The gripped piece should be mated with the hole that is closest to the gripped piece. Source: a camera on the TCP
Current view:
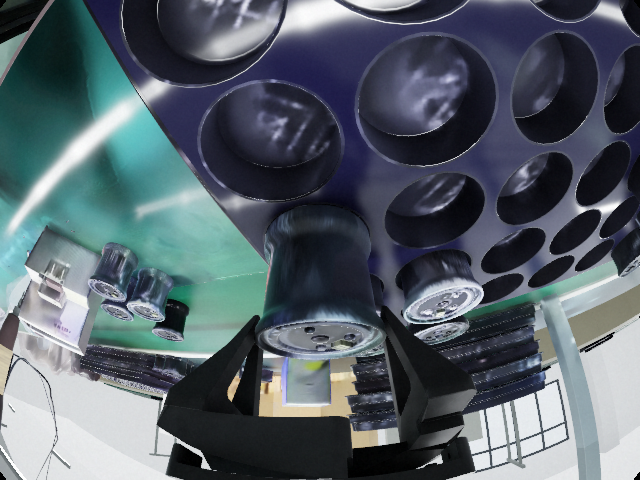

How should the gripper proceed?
Move the gripped piece 3 mm away from the viewer. Then slide it straight in.
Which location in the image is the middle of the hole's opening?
(317, 241)
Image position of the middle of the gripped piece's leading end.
(317, 241)
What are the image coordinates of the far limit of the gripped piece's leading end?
(317, 269)
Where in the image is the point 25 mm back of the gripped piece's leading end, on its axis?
(318, 272)
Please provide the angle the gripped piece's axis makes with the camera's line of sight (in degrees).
51
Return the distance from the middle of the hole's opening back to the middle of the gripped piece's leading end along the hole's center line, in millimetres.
2
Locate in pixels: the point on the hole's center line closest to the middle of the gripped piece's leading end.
(317, 244)
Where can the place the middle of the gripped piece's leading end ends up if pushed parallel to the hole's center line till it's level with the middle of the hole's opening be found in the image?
(317, 238)
